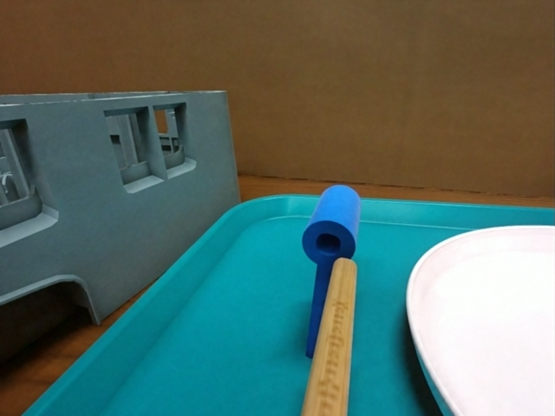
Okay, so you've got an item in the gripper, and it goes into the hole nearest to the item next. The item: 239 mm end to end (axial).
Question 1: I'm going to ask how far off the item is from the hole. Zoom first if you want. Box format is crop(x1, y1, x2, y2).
crop(290, 220, 400, 330)
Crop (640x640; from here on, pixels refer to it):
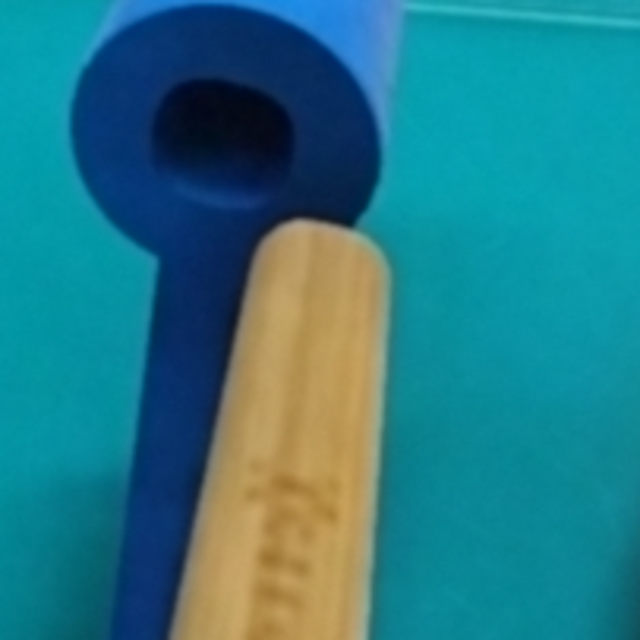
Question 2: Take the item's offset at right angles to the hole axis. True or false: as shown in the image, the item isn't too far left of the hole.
True
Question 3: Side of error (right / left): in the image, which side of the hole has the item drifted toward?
Right
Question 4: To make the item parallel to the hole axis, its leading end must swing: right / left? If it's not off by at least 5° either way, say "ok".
ok
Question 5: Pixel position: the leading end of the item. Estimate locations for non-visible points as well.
x=319, y=273
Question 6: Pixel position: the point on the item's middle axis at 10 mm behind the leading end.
x=304, y=380
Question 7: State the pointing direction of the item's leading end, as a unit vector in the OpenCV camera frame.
[0.27, -0.34, 0.90]
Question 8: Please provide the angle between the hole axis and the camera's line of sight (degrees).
29
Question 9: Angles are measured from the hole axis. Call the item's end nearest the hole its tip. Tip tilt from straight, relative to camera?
2° away from the camera.
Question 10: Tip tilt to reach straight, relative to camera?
2° toward the camera.
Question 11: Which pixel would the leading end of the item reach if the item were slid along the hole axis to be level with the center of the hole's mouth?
x=333, y=198
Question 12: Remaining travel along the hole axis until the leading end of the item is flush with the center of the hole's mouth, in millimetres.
8.0 mm
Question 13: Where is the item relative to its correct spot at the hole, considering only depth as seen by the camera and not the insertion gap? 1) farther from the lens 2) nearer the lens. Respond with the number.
1
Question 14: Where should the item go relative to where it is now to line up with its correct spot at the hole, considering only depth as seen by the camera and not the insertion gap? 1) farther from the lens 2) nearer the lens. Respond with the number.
2
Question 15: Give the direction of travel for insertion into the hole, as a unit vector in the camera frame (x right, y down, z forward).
[0.28, -0.37, 0.89]
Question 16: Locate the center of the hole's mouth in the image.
x=221, y=144
